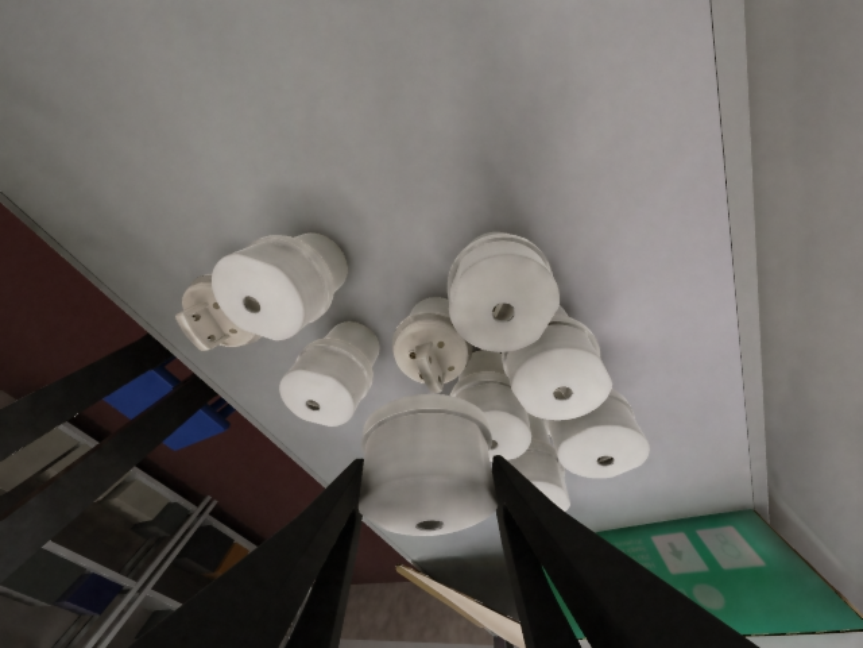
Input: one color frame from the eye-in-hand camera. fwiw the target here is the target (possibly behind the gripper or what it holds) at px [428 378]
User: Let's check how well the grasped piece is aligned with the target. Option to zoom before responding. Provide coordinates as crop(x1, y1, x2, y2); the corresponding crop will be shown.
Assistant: crop(310, 320, 580, 590)
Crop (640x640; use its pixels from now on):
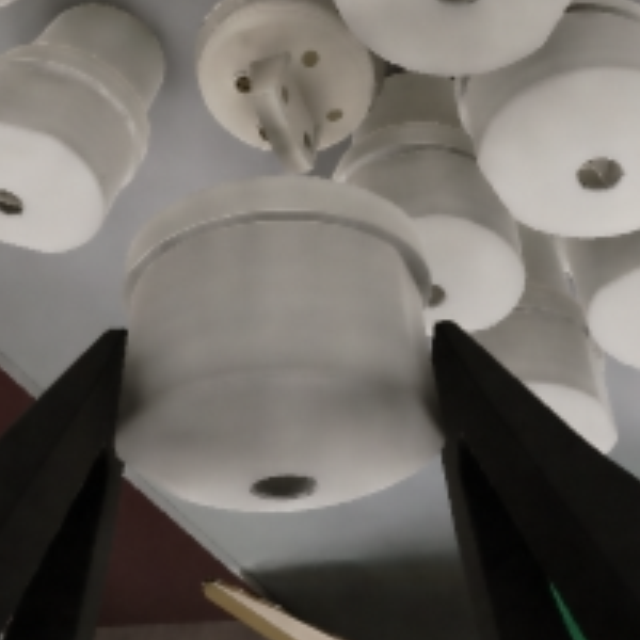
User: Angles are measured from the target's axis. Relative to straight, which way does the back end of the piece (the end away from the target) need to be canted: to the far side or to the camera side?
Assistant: Camera side
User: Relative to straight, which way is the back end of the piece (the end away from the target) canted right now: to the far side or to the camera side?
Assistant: Far side
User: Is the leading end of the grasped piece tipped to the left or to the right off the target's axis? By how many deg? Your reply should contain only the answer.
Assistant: left, 11 degrees
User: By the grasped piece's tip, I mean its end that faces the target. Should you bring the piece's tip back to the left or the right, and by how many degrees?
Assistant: The right, 11°
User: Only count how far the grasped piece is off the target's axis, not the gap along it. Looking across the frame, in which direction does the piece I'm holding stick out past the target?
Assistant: To the right.
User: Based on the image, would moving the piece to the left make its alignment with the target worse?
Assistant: No
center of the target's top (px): (280, 139)
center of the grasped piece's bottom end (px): (277, 270)
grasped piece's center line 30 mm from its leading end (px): (284, 477)
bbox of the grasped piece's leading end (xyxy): [126, 174, 424, 343]
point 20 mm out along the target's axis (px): (265, 209)
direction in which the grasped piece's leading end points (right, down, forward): [-0.05, -0.60, 0.80]
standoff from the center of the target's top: 33.0 mm
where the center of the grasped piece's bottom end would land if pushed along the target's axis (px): (299, 141)
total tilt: 13 degrees
